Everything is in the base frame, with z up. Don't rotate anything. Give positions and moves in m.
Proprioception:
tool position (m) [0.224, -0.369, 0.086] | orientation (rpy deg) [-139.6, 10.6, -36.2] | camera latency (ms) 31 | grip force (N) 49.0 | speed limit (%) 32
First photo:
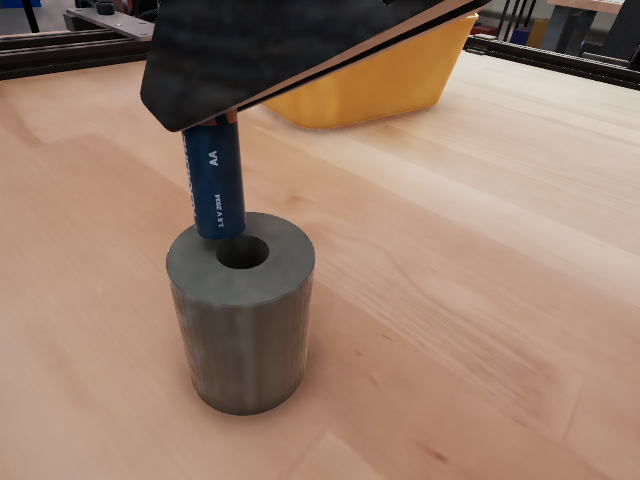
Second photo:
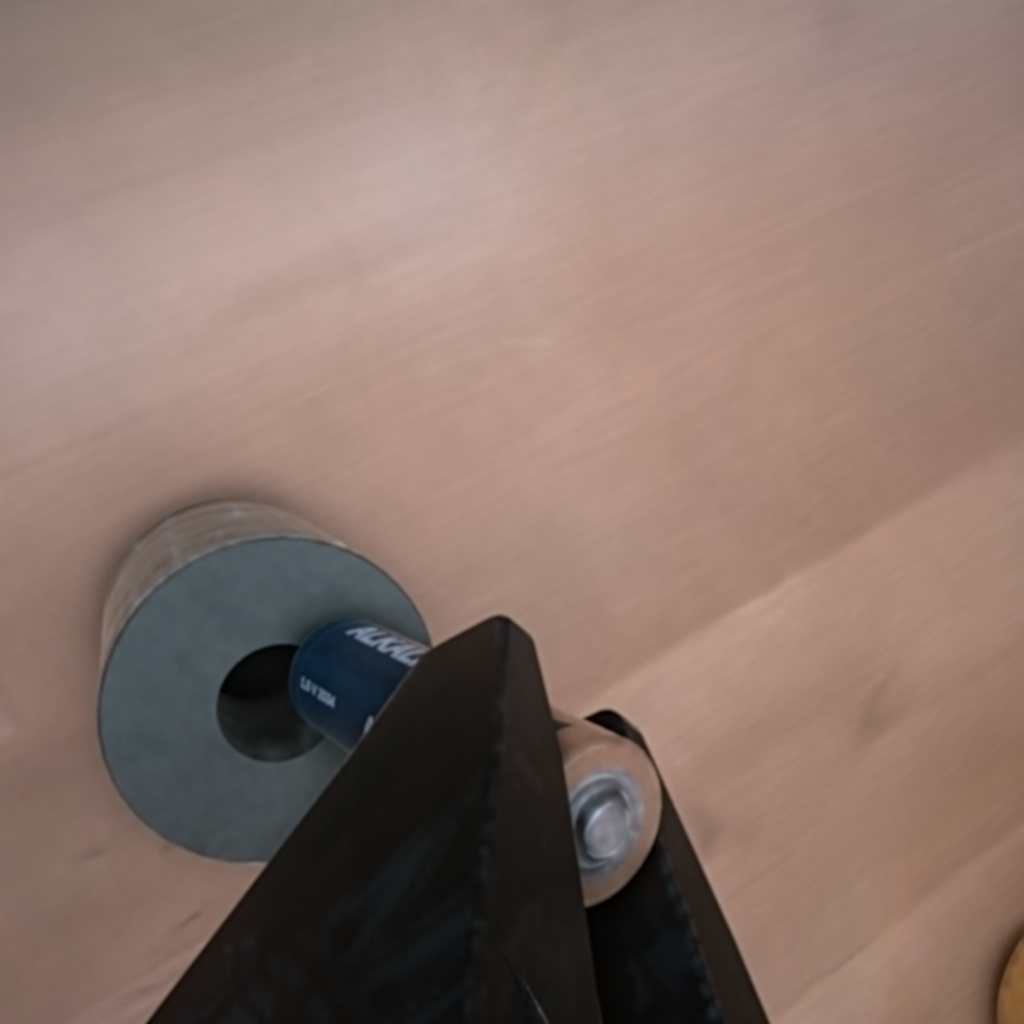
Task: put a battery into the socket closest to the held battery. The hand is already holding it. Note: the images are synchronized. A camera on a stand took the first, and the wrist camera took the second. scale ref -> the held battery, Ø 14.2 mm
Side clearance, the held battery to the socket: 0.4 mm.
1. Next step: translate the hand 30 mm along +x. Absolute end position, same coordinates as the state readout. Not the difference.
[0.254, -0.369, 0.086]
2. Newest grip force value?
49.0 N
